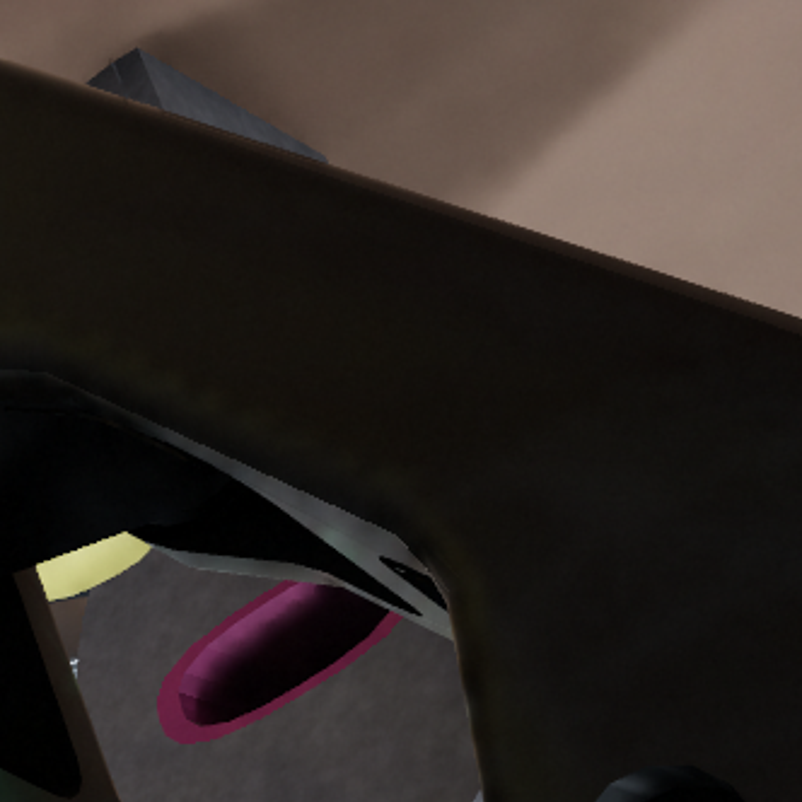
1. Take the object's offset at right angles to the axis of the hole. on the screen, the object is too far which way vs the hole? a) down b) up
b
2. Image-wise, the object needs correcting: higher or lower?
Lower
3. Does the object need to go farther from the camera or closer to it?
Closer to the camera, by 3.4 mm.
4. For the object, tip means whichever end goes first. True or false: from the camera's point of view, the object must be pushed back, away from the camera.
False
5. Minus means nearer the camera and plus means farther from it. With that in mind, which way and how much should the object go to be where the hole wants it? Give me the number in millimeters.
-3.4 mm
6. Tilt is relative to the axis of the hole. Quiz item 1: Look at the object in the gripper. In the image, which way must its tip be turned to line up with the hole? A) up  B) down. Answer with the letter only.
A
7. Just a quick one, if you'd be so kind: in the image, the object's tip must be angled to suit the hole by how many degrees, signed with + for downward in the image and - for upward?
-10°
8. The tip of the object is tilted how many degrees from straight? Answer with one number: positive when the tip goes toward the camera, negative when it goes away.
-6°
